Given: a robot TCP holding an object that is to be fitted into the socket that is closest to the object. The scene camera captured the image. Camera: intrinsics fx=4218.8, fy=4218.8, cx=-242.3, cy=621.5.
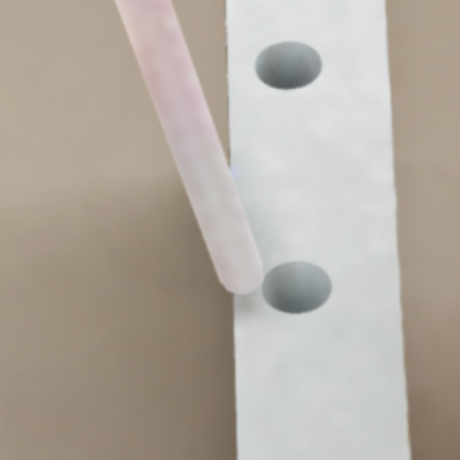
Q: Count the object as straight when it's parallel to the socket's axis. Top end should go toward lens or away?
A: toward
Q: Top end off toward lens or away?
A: away
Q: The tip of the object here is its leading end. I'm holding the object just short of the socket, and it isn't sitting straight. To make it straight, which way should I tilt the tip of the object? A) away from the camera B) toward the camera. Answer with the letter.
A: A
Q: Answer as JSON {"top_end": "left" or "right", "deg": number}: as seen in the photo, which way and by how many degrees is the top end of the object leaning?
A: {"top_end": "left", "deg": 13}
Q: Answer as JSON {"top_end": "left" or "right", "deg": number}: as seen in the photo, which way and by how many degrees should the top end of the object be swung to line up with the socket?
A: {"top_end": "right", "deg": 13}
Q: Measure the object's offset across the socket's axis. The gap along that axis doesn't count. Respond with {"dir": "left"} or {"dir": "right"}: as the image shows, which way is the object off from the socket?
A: {"dir": "left"}
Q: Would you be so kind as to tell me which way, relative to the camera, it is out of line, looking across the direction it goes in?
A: Toward the camera
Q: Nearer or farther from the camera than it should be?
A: nearer
